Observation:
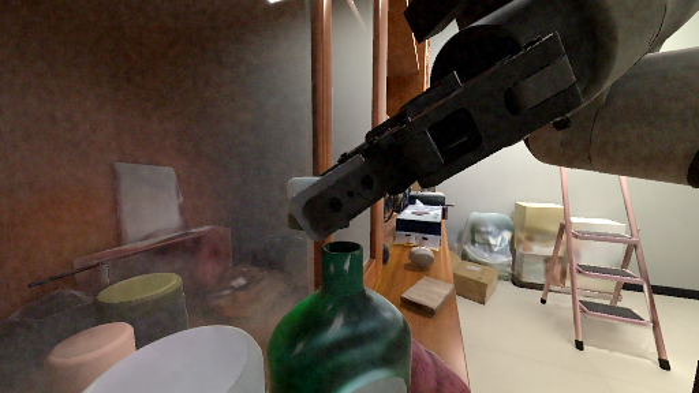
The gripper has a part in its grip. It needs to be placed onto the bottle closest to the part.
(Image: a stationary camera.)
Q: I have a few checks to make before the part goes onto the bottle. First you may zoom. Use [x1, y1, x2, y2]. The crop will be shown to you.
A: [240, 140, 390, 290]
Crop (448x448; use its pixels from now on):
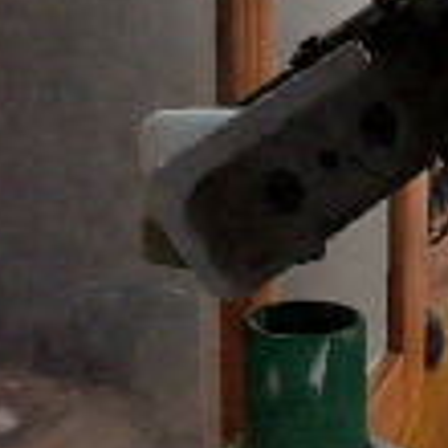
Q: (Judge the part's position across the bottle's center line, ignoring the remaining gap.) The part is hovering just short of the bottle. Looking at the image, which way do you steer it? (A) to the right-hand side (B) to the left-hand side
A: A
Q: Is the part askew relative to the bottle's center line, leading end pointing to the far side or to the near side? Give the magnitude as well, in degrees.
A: near side, 5°
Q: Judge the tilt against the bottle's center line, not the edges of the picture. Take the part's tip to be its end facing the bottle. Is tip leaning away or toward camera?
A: toward
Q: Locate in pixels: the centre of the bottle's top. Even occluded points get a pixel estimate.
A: (304, 318)
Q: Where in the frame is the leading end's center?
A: (235, 254)
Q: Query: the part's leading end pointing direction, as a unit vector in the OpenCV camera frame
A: [-0.01, 1.00, 0.03]
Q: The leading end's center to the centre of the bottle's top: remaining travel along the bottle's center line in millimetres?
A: 12.5 mm
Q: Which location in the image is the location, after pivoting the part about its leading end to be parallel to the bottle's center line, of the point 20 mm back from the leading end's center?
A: (233, 136)
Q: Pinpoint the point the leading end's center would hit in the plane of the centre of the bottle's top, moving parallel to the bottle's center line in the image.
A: (235, 325)
